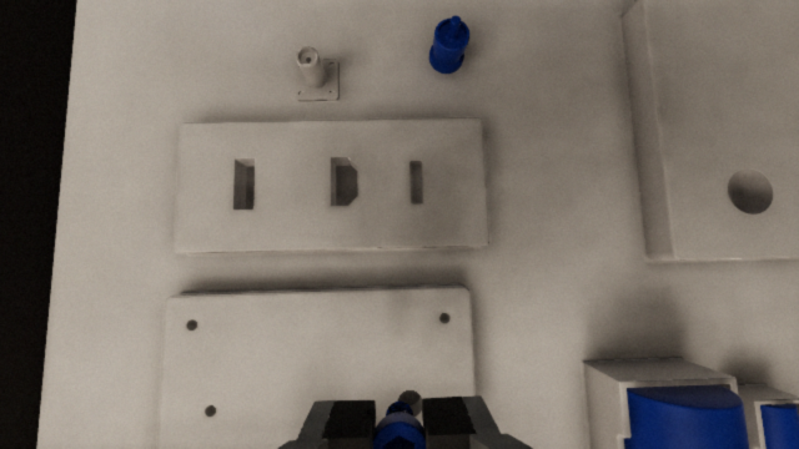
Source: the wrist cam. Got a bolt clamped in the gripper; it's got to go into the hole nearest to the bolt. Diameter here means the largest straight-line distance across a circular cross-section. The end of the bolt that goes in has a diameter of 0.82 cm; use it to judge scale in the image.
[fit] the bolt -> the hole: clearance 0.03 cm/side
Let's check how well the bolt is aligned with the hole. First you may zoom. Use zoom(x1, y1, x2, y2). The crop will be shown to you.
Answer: zoom(340, 319, 470, 449)
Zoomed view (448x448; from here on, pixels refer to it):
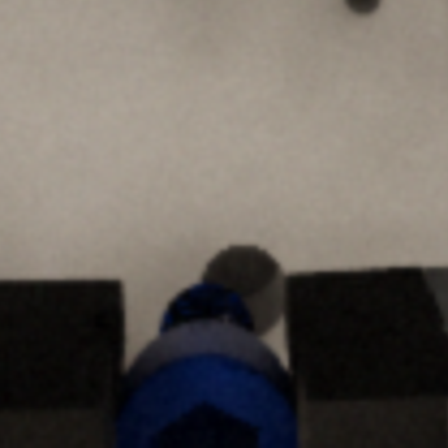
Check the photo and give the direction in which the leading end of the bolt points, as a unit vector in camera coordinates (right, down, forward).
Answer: [0.00, 0.27, 0.96]
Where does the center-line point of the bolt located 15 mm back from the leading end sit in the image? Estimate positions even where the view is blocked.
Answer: [207, 396]
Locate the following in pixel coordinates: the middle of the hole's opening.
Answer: [244, 292]
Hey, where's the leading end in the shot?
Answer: [206, 334]
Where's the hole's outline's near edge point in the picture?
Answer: [240, 246]
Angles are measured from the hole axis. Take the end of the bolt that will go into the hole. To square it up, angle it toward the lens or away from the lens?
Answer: Toward the lens
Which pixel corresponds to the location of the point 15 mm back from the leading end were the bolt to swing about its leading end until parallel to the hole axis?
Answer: [211, 433]
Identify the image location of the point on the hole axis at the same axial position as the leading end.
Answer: [255, 383]
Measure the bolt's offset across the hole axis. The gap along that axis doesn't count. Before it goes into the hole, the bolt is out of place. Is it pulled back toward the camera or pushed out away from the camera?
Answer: Pulled back
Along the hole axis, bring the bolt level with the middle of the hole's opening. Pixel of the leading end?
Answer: [203, 250]
